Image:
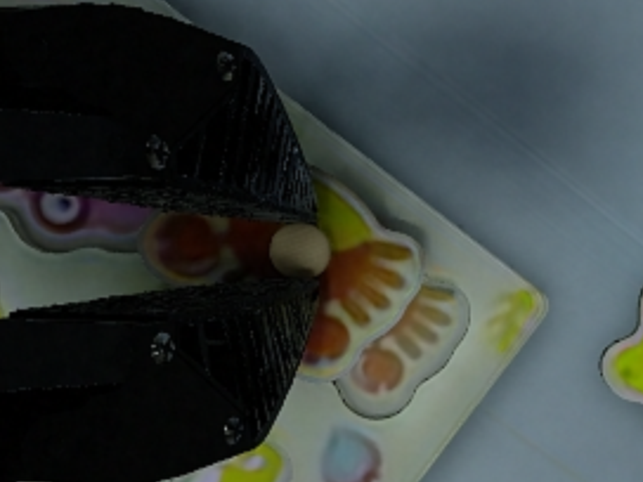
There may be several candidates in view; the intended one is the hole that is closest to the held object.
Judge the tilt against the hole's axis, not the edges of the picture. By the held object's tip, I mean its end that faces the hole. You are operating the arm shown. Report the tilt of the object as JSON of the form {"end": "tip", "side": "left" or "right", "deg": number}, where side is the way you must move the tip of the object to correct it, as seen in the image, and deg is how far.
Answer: {"end": "tip", "side": "right", "deg": 11}
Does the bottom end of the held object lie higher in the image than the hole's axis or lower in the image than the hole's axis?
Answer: higher
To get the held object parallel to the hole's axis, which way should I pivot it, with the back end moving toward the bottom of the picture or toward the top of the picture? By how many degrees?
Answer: 0 degrees
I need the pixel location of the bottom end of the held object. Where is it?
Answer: (288, 255)
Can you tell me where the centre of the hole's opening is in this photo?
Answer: (348, 307)
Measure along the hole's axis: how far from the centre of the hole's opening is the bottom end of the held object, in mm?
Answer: Unclear when looking along the axis: about 5 to 31 mm. A look from the side would settle it.
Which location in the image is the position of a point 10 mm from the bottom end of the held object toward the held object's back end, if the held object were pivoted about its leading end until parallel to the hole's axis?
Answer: (281, 256)
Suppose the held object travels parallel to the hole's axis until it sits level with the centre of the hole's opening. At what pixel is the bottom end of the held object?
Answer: (303, 252)
